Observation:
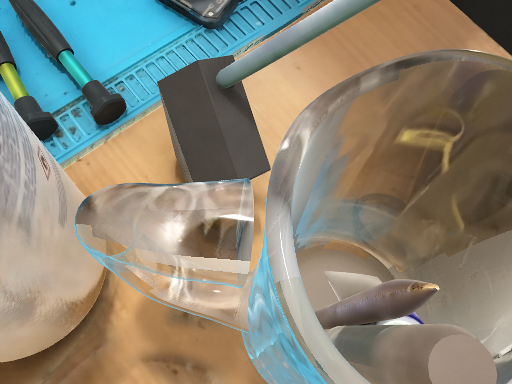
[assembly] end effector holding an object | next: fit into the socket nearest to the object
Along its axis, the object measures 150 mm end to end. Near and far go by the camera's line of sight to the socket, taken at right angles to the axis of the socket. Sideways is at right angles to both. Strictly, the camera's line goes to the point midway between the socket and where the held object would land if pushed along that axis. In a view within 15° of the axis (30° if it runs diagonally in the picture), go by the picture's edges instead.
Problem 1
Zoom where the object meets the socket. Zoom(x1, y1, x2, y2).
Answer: zoom(170, 0, 310, 140)
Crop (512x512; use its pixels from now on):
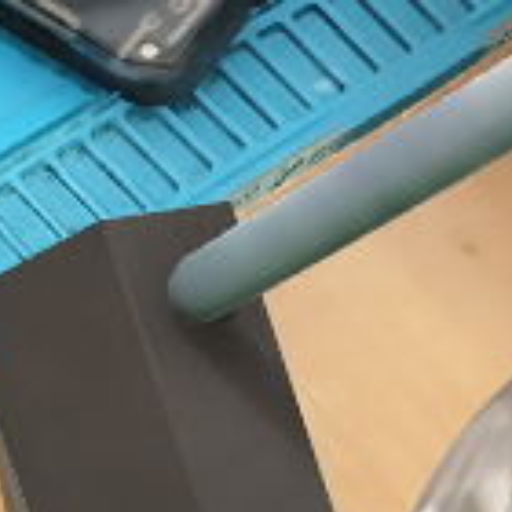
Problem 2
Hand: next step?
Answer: Swing the object's rear end 4.8 deg toward the bottom of the picture and 3.2 deg away from the viewer, pivoting on its leading end. Move the object 5.2 mm away from the viewer. Then guide it straight in.
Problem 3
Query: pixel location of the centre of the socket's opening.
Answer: [212, 288]
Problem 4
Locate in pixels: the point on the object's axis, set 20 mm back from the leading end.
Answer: [324, 211]
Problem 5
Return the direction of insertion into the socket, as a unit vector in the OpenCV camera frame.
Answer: [-0.73, 0.15, 0.67]
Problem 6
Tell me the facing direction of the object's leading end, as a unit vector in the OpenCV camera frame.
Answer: [-0.66, 0.19, 0.73]
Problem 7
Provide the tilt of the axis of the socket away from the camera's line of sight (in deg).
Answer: 48.9
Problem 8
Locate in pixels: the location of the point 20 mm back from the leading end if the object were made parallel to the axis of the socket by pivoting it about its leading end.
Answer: [340, 226]
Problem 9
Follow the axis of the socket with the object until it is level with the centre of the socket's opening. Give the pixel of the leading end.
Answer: [177, 301]
